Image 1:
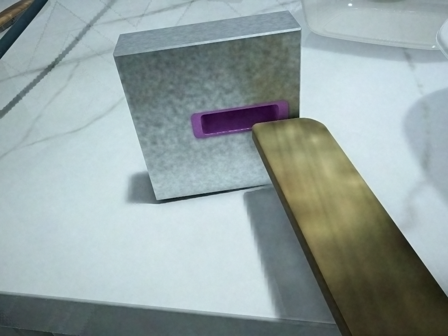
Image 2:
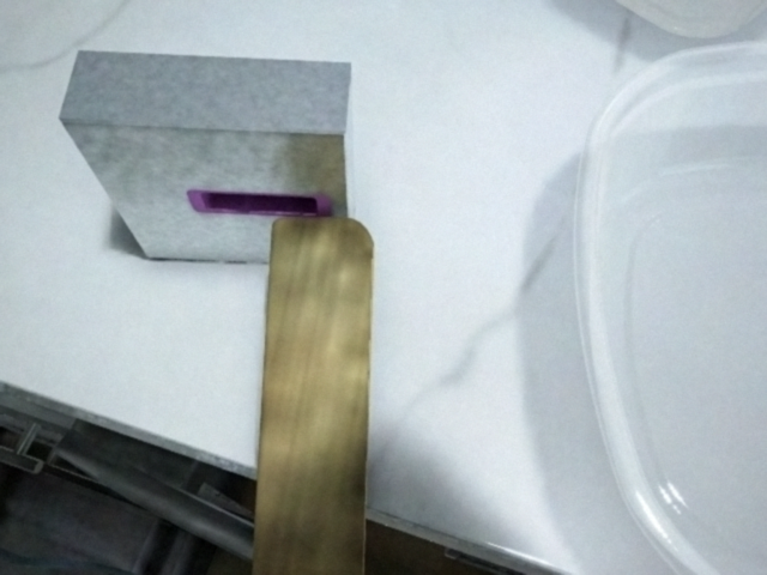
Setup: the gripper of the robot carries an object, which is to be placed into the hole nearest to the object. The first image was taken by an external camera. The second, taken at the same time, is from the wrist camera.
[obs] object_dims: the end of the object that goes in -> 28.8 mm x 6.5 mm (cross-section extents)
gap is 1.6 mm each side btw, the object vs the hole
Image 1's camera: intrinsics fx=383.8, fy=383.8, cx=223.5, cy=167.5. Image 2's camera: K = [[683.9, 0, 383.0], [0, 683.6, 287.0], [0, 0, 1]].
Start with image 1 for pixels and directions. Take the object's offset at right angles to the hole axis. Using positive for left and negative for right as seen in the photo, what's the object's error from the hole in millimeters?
-17 mm

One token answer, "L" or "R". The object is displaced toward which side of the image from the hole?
R

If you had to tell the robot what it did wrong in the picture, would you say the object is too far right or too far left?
I'd say it's too far right.

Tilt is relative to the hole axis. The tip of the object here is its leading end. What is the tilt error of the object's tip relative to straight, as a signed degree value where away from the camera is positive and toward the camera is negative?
+5°

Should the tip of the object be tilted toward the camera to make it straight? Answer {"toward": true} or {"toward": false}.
{"toward": true}

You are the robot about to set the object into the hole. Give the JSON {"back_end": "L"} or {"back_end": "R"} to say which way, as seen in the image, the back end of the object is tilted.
{"back_end": "R"}

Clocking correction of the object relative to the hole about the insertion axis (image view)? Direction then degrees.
CCW 4 deg

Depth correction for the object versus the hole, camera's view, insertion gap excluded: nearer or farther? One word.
nearer
